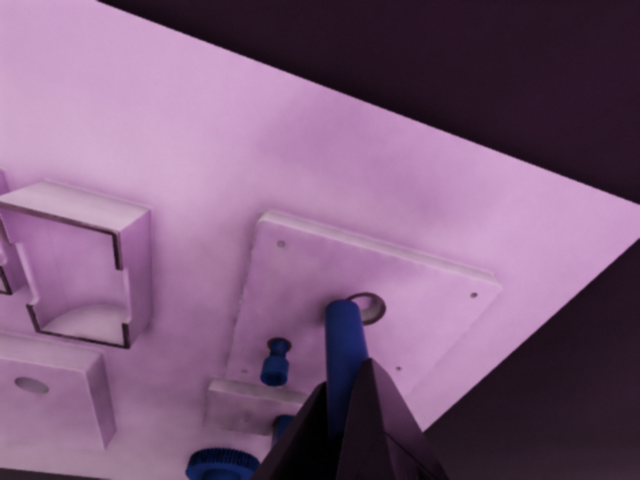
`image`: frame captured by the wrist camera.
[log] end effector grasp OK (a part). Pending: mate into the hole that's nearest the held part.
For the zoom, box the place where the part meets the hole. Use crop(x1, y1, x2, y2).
crop(230, 220, 430, 420)
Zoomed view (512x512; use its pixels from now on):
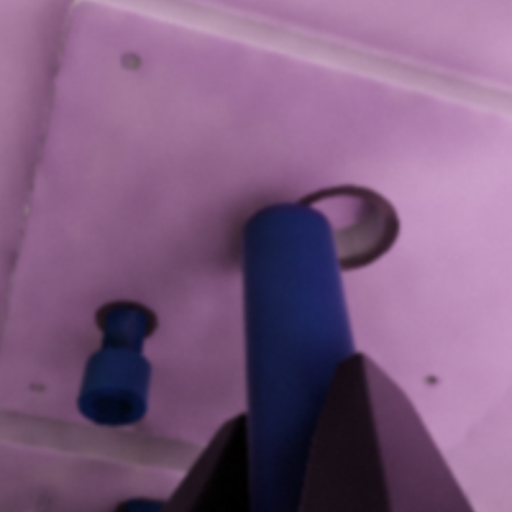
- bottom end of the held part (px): (286, 234)
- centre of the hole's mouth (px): (339, 230)
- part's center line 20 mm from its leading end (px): (297, 336)
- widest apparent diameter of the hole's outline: 93 px
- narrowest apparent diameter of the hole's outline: 66 px
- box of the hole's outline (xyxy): [293, 196, 386, 261]
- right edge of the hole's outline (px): (386, 224)
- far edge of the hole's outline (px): (343, 261)
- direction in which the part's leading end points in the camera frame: [-0.01, -0.51, 0.86]
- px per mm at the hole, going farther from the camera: 3.8
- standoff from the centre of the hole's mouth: 5.5 mm
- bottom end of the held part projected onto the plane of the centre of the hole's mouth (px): (284, 212)
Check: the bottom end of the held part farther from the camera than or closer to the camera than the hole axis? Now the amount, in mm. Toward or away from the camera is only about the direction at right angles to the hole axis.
6.3 mm closer
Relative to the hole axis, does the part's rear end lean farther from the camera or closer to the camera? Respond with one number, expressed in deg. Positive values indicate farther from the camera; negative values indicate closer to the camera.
0
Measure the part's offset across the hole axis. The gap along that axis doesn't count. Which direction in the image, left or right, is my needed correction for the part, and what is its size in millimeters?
Right, 9.6 mm
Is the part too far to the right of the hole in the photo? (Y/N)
N
